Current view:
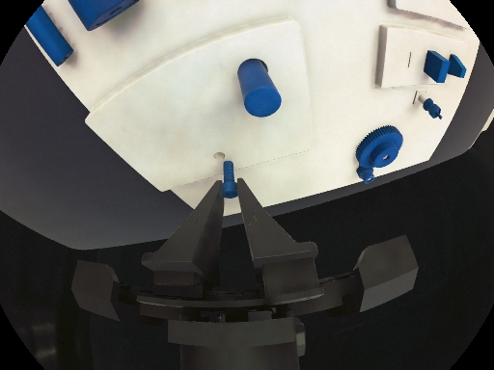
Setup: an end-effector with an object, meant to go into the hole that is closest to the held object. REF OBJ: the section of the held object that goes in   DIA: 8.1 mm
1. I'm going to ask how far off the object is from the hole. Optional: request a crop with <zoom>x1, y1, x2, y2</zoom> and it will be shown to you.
<zoom>170, 120, 270, 220</zoom>
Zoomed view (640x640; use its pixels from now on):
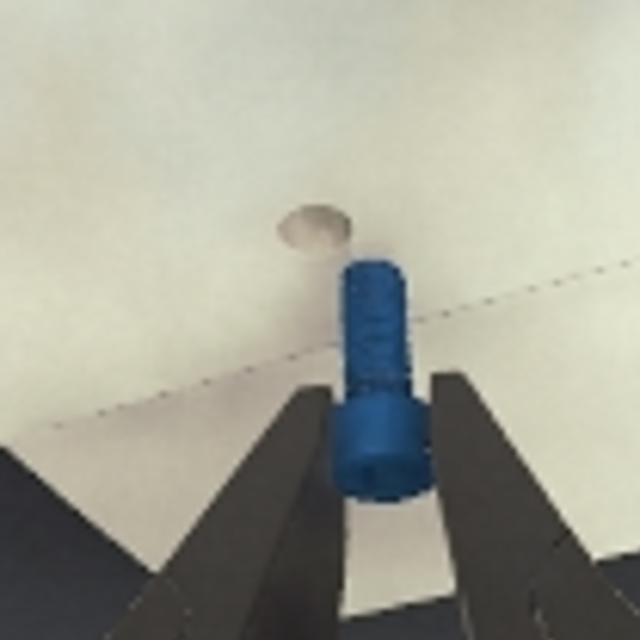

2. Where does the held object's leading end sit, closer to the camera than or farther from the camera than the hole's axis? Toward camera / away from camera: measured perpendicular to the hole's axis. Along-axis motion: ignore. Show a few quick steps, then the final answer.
Leading end at (373, 277), hole at (315, 231)
Gap along the axis ≈ 6.2 mm
Pushed straight in, it lands at (370, 239)
Its miss has a component of 11.0 px farther from the camera
Scale that way ≈ 5.41 px/mm
Offset = 11.0 / 5.41 = 2.0 mm
Final answer: farther

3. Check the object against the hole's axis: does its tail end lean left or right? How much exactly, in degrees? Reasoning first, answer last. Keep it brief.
Leading end at (373, 277)
20 mm back along its center line: (383, 417)
If it were straight, that would be at (382, 412)
The difference has a component of 0.0 px right
At about 8.76 px/mm, that's 0.0 / 8.76 = 0.0 mm
Its tail end leans asin(0.0 / 20) = 0° that way
Final answer: 0°

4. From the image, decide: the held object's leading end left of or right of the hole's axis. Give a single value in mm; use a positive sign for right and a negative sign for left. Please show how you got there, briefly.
Leading end at (373, 277), hole at (315, 231)
Gap along the axis ≈ 6.2 mm
Pushed straight in, it lands at (370, 239)
Its miss has a component of 54.7 px right
Scale that way ≈ 7.94 px/mm
Offset = 54.7 / 7.94 = 6.9 mm
Final answer: 6.9

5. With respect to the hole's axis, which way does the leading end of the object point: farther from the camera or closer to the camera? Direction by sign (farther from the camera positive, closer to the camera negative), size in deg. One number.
-3

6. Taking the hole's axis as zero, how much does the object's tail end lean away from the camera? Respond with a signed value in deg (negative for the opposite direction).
3
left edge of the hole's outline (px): (279, 233)
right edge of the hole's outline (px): (351, 229)
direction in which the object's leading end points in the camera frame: [-0.11, -0.86, 0.50]
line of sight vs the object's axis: 53°
